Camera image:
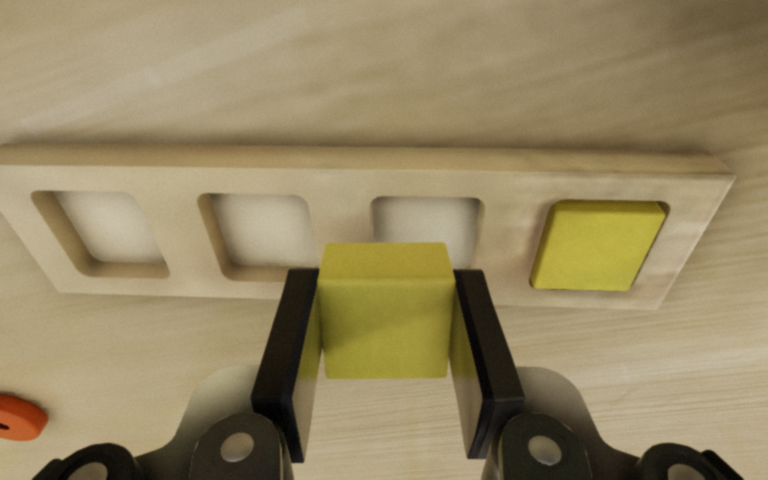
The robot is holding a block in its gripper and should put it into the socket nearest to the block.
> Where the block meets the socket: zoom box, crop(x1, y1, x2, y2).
crop(220, 100, 570, 450)
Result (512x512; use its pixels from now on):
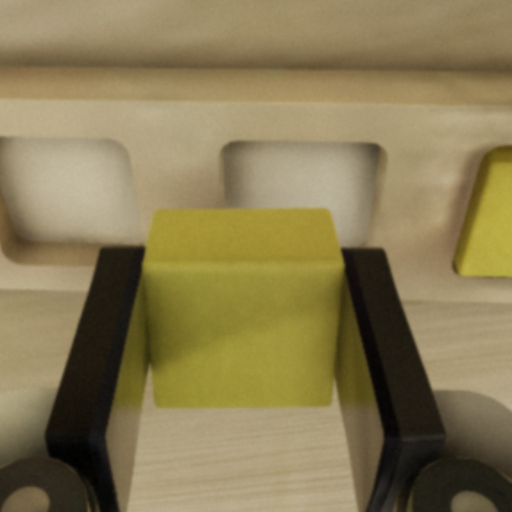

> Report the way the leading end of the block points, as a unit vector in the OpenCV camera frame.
[-0.01, -0.49, 0.87]

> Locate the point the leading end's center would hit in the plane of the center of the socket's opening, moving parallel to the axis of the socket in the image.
(247, 201)

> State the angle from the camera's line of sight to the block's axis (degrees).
36°

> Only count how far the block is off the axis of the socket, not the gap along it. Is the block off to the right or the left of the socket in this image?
The left

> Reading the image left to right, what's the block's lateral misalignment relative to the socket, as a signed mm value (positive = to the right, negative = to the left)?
-11.0 mm

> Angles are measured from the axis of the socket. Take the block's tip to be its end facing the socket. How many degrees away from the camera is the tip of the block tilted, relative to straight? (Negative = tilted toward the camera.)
10°

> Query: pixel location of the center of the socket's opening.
(299, 213)

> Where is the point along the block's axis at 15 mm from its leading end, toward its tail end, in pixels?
(242, 332)

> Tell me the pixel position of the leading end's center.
(242, 277)

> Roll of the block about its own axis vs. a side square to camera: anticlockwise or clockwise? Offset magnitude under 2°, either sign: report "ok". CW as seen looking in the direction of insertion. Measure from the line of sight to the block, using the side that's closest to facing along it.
ok

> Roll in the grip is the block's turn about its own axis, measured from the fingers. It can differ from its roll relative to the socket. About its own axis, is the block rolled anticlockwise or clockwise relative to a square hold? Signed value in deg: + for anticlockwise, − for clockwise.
1

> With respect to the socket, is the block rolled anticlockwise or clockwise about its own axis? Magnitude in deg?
Clockwise, 1°

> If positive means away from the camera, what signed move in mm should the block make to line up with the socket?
+2.8 mm

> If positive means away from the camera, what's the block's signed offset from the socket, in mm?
-2.8 mm

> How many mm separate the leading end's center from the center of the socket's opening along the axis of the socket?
22.1 mm

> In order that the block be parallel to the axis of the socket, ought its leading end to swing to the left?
No

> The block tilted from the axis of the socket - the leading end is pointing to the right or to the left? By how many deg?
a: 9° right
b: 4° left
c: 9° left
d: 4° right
b

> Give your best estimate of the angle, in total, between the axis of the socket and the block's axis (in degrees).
11°

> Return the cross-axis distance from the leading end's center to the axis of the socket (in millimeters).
11.3 mm
